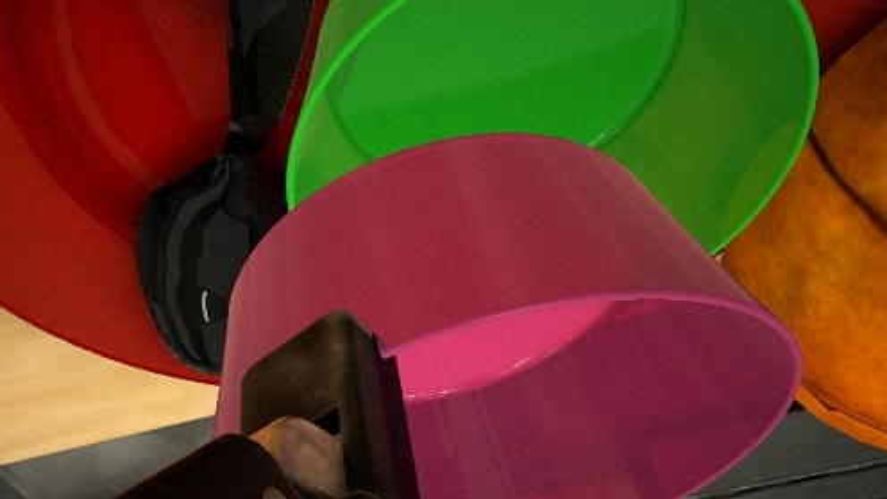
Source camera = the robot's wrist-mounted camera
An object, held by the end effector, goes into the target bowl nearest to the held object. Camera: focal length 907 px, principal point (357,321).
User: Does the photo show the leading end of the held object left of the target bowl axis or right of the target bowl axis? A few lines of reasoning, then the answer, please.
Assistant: Leading end at (439,284), target bowl at (548,174)
Gap along the axis ≈ 16.1 mm
Pushed straight in, it lands at (427,233)
Its miss has a component of 133.1 px left
Scale that way ≈ 4.36 px/mm
Offset = 133.1 / 4.36 = 30.5 mm
Answer: Left

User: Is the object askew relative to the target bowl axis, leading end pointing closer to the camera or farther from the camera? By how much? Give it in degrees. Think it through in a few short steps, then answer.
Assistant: If it were straight, the object would be seen about 51° from end-on
It's seen about 56° from end-on
Its rear end leans 56 - 51 = 5° farther from the camera, so its leading end points closer to the camera
Answer: 5 degrees closer

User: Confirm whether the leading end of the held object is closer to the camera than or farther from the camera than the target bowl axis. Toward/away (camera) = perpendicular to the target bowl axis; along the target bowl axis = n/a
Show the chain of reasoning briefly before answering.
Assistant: Leading end at (439,284), target bowl at (548,174)
Gap along the axis ≈ 16.1 mm
Pushed straight in, it lands at (427,233)
Its miss has a component of 17.9 px farther from the camera
Scale that way ≈ 2.94 px/mm
Offset = 17.9 / 2.94 = 6.1 mm
Answer: Farther

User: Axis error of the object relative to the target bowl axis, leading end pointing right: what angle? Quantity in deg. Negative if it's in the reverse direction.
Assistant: -3
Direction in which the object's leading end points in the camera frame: [-0.20, -0.81, 0.55]
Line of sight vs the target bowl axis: 47 degrees
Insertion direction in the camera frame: [-0.13, -0.78, 0.61]
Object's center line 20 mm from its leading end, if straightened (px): (457,354)
